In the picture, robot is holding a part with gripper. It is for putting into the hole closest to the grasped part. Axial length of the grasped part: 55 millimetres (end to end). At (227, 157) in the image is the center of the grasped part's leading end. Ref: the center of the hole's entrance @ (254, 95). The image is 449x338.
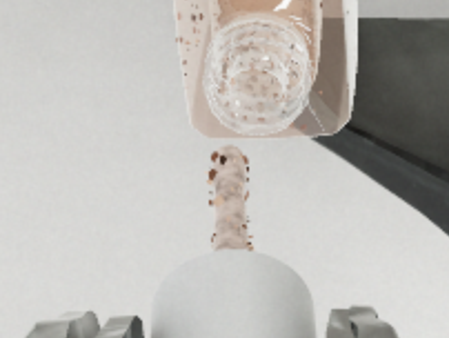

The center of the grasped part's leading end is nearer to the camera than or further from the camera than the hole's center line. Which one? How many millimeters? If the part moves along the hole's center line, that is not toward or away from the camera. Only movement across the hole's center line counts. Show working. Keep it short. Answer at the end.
Leading end at (227, 157), hole at (254, 95)
Gap along the axis ≈ 13.8 mm
Pushed straight in, it lands at (240, 91)
Its miss has a component of 2.0 px nearer to the camera
Scale that way ≈ 7.96 px/mm
Offset = 2.0 / 7.96 = 0.3 mm
Answer: 0.3 mm nearer

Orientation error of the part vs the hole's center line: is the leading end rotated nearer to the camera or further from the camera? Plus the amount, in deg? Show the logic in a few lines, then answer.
Leading end at (227, 157)
20 mm back along its center line: (231, 280)
If it were straight, that would be at (205, 272)
The difference has a component of 4.9 px further from the camera
At about 8.72 px/mm, that's 4.9 / 8.72 = 0.6 mm
Its back end leans asin(0.6 / 20) = 2° that way, so its leading end points nearer to the camera
Answer: 2° nearer

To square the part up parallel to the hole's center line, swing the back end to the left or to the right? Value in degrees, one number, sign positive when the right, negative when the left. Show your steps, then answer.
Leading end at (227, 157)
20 mm back along its center line: (231, 280)
If it were straight, that would be at (205, 272)
The difference has a component of 26.8 px to the right
At about 10.83 px/mm, that's 26.8 / 10.83 = 2.5 mm
Its back end leans asin(2.5 / 20) = 7° that way, so its leading end points to the left
Answer: -7

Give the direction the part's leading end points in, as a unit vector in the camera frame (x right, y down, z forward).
[-0.05, -0.60, 0.80]

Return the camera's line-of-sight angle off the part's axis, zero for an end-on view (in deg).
35
